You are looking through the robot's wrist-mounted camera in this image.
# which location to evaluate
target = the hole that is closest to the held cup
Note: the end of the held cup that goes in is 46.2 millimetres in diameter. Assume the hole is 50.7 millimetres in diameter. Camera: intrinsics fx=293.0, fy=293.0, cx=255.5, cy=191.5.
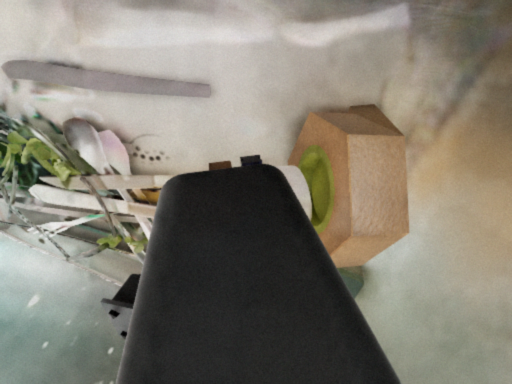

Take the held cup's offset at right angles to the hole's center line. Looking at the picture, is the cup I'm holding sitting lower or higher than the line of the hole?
lower
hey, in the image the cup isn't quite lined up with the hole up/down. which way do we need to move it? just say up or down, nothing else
up
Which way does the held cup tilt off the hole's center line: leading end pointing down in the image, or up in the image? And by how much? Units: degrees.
Up, 10°
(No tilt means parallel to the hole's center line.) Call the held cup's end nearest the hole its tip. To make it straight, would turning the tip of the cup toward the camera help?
No
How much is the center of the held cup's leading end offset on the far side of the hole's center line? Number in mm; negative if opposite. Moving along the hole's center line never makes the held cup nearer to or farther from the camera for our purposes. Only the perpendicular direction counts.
2.3
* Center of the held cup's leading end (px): [298, 196]
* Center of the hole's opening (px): [312, 189]
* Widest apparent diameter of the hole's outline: 74 px
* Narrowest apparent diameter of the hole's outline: 32 px
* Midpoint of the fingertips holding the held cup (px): [225, 207]
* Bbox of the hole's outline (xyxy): [298, 152, 329, 226]
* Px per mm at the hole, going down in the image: 1.4
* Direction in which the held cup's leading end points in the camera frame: [0.96, -0.19, 0.21]
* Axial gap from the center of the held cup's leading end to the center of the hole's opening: 9.1 mm
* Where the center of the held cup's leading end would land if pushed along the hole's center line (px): [310, 196]
